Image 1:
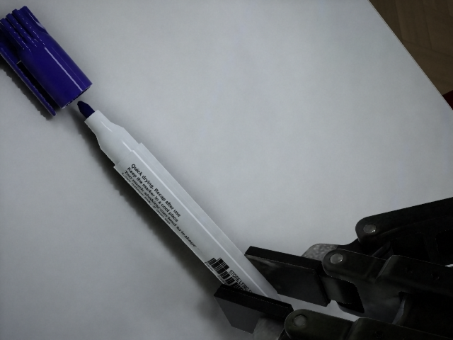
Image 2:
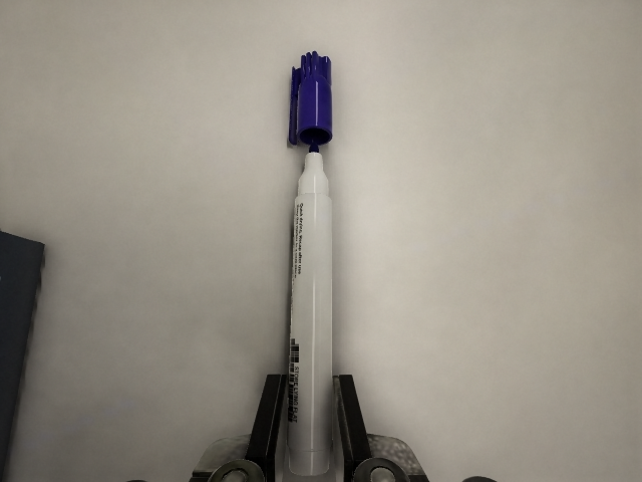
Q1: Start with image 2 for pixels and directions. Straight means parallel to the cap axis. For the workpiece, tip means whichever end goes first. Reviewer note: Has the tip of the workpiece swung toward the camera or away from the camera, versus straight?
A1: The tip has swung 5° away from the camera.
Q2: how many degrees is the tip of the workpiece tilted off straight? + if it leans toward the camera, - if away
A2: -5°
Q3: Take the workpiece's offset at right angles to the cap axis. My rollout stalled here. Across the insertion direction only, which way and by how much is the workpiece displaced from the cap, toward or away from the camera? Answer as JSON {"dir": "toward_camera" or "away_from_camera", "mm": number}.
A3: {"dir": "away_from_camera", "mm": 2}
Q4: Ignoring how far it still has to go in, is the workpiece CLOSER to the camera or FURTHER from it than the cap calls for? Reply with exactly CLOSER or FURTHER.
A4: FURTHER
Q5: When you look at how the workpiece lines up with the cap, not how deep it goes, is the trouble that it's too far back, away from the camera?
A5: Yes
